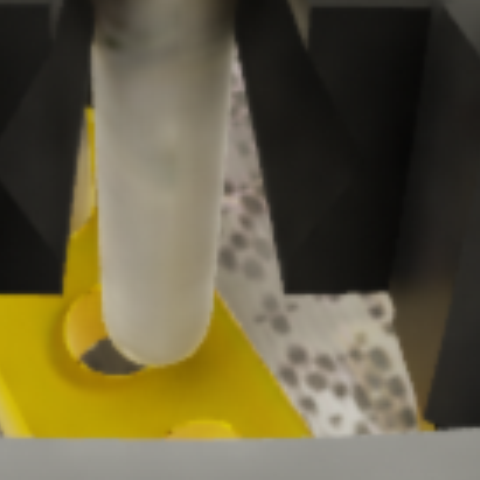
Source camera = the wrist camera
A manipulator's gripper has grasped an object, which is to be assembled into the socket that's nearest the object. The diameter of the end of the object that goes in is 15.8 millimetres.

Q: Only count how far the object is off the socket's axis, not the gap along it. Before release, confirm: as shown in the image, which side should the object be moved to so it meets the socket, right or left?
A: Left
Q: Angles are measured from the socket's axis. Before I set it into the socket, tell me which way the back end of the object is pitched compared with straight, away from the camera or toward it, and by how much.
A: Away from the camera by 13°
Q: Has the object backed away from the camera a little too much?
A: No
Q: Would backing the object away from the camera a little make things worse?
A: No
